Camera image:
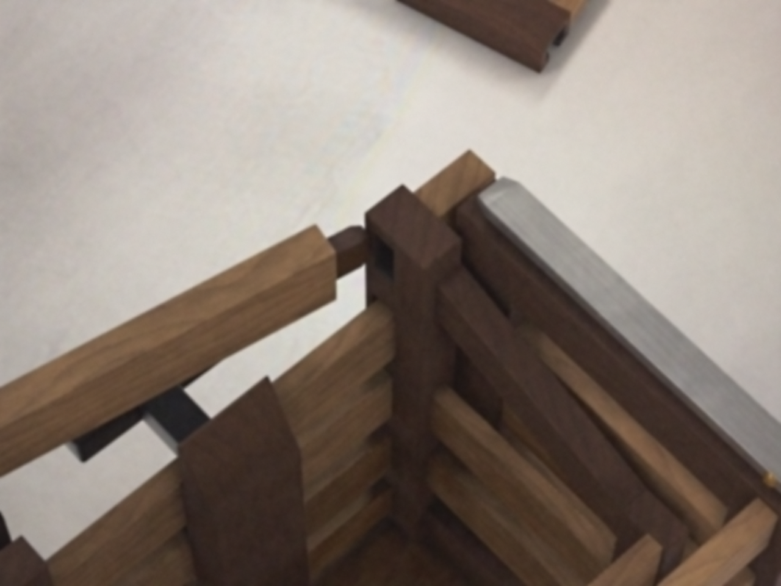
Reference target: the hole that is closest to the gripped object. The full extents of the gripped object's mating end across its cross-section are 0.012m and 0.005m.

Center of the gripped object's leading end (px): (365, 241)
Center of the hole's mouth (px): (384, 259)
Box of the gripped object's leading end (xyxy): [360, 221, 370, 261]
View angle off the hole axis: 70.3°
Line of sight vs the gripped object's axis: 75.1°
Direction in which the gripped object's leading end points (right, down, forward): [0.85, -0.45, 0.26]
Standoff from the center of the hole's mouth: 0.07 cm
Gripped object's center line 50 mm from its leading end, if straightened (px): (196, 372)
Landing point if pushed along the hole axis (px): (368, 239)

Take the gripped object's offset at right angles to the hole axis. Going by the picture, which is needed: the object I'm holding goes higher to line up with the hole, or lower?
lower

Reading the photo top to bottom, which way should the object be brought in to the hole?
Toward the bottom

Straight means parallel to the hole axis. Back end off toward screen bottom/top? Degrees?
Toward screen top, 9.7°

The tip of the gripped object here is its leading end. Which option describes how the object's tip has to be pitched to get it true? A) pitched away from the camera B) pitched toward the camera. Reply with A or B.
A

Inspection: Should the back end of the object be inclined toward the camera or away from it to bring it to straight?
The back end should be inclined 4.4° toward the camera.

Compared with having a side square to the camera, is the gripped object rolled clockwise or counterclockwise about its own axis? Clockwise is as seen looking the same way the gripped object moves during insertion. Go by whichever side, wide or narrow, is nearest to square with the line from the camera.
Counterclockwise
